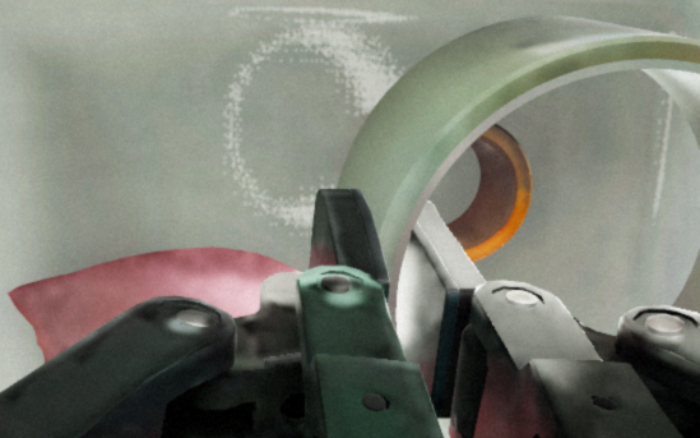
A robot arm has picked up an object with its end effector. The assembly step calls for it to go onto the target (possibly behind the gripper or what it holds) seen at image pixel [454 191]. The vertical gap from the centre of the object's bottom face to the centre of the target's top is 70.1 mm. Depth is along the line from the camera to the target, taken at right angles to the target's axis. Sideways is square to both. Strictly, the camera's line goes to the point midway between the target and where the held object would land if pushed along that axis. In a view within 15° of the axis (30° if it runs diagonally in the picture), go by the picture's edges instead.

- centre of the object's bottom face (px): [529, 223]
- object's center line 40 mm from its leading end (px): [607, 289]
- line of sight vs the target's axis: 24 deg
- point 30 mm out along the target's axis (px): [498, 211]
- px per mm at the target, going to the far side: 3.3
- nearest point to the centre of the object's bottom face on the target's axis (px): [576, 248]
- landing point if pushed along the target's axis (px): [419, 172]
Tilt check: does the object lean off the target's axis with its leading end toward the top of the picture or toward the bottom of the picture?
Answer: up
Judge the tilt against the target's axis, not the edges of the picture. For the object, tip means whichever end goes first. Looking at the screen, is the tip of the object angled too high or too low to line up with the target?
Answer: Too high
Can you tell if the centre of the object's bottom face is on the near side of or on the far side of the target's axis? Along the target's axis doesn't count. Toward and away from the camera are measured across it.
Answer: near side
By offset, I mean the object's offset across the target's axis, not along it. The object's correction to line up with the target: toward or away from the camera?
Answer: Away
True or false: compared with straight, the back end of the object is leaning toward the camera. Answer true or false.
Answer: true
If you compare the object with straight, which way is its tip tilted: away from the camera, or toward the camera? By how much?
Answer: Away from the camera, 4 degrees
